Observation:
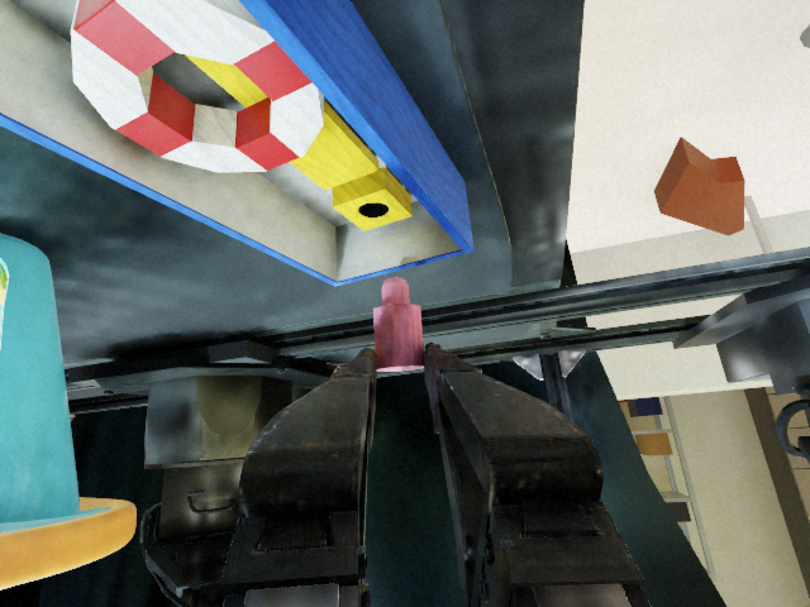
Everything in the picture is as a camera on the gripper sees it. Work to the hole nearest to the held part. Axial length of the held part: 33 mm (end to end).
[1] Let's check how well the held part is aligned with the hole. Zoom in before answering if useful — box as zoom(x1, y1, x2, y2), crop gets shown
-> zoom(270, 150, 510, 390)
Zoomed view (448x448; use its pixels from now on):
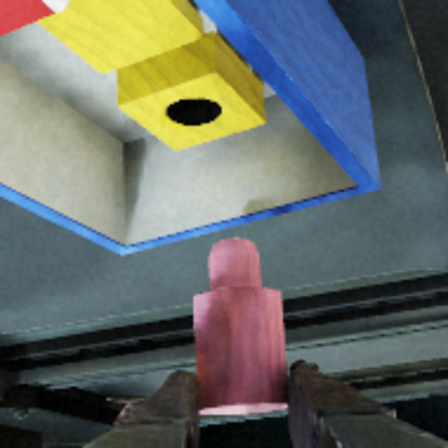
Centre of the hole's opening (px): [194, 115]
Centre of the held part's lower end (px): [232, 243]
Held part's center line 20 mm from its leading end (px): [239, 342]
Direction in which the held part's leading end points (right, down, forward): [-0.07, -0.97, 0.25]
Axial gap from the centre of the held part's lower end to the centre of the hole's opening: 24.4 mm
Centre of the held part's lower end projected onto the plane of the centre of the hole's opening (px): [224, 135]
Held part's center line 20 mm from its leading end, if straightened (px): [239, 340]
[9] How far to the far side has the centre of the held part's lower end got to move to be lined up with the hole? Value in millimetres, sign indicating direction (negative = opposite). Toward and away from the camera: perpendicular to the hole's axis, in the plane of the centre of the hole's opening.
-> -8.6
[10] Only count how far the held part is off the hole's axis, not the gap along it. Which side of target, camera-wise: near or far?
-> Far.
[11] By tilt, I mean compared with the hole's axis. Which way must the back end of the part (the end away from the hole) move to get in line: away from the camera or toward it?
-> Toward it
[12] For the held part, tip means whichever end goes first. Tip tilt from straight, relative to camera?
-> 3° toward the camera.
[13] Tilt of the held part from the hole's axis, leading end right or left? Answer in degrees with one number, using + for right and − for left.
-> 0
